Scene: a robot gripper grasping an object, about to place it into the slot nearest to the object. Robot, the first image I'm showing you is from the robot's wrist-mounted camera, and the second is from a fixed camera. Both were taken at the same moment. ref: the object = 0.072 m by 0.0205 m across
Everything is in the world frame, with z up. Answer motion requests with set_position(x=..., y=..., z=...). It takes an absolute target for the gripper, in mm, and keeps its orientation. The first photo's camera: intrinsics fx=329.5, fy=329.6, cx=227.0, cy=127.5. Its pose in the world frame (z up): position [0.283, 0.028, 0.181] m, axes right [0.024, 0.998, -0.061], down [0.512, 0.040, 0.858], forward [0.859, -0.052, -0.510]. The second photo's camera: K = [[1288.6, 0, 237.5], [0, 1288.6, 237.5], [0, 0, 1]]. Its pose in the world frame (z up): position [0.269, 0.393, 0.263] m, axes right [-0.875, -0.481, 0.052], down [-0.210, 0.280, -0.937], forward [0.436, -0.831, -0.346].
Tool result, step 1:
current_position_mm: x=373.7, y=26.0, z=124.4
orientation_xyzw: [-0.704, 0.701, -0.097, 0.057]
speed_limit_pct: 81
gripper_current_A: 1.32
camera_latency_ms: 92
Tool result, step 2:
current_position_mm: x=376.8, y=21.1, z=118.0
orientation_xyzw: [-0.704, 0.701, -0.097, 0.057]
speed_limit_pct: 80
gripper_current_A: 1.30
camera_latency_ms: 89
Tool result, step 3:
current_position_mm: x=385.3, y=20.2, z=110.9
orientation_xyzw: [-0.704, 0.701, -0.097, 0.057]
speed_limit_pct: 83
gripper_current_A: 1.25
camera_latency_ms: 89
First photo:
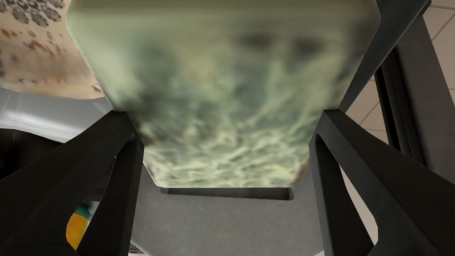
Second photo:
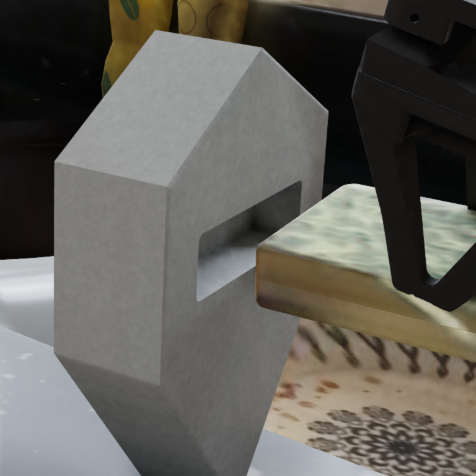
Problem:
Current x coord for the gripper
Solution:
385.3 mm
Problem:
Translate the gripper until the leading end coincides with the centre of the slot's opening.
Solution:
set_position(x=403.9, y=19.5, z=107.3)
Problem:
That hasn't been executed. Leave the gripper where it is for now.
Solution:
set_position(x=385.3, y=20.2, z=110.9)
